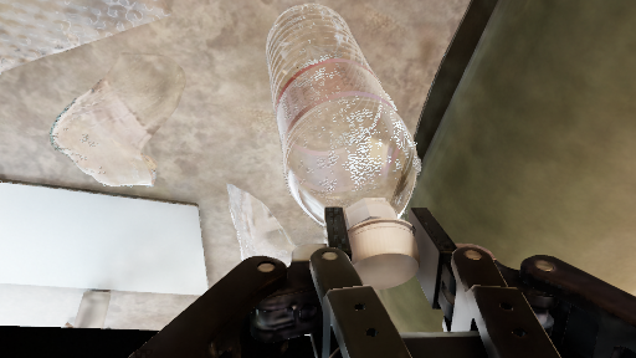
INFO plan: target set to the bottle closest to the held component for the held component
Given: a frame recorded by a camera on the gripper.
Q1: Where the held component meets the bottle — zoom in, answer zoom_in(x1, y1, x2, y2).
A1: zoom_in(280, 110, 460, 290)
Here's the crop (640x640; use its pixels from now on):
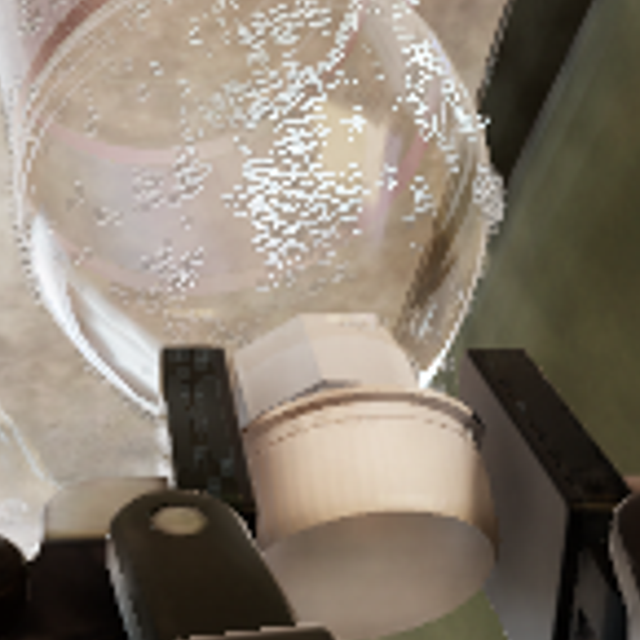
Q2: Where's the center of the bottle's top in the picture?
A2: [331, 450]
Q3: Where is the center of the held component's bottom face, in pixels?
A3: [346, 465]
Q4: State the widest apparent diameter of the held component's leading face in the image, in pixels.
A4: 283 px
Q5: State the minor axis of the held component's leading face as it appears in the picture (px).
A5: 150 px
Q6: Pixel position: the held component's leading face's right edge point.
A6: [486, 433]
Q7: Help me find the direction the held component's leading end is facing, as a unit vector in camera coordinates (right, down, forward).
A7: [-0.09, -0.74, 0.66]
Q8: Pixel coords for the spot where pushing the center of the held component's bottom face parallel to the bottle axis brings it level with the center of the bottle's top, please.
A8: [321, 391]
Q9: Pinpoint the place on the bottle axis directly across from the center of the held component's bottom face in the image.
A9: [356, 525]
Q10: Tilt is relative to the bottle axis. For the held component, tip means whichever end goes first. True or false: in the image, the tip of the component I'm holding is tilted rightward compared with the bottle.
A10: True
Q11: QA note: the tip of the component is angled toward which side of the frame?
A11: Right
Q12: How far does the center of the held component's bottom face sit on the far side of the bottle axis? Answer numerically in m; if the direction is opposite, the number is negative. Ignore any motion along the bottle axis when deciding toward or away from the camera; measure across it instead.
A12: -0.011
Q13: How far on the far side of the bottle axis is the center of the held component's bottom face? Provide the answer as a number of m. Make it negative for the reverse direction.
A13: -0.011
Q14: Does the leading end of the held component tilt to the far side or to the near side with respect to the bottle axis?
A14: Near side
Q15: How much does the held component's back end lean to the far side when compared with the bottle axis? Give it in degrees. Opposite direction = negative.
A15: 6.0
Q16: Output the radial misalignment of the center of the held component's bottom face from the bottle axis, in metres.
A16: 0.011 m
